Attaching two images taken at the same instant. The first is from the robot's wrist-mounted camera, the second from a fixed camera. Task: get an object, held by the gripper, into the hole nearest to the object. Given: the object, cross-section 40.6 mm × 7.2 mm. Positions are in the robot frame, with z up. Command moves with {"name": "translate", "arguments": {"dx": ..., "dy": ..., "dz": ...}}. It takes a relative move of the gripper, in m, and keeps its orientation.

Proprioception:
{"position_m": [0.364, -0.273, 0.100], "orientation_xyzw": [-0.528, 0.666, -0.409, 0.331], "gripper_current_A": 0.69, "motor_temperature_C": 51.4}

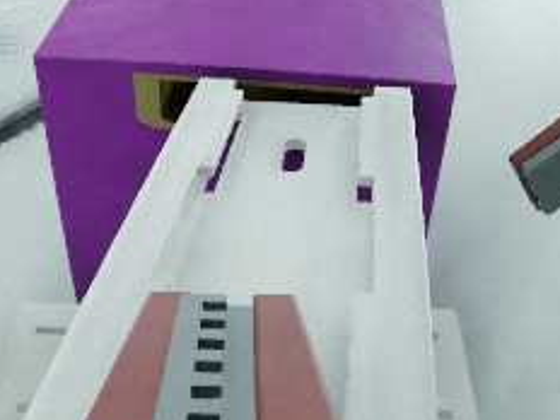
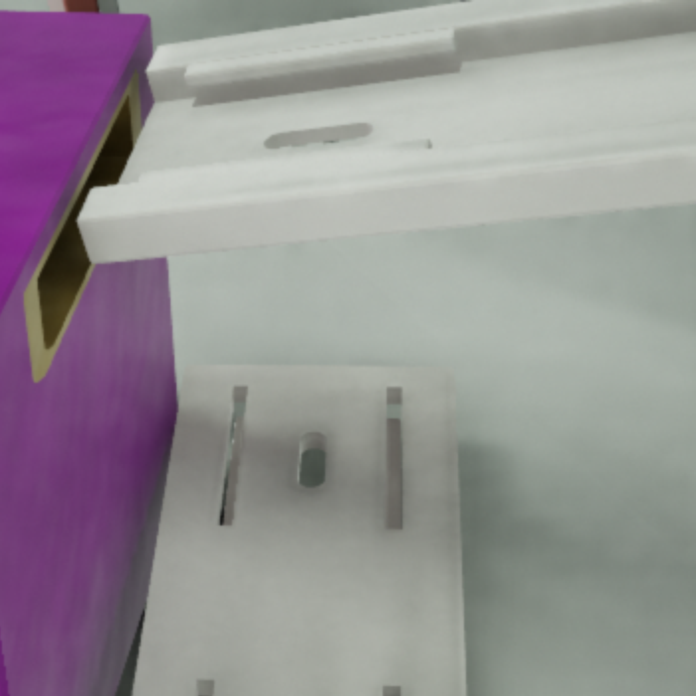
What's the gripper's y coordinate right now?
-0.273

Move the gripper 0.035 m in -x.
{"name": "translate", "arguments": {"dx": -0.035, "dy": 0.000, "dz": 0.000}}
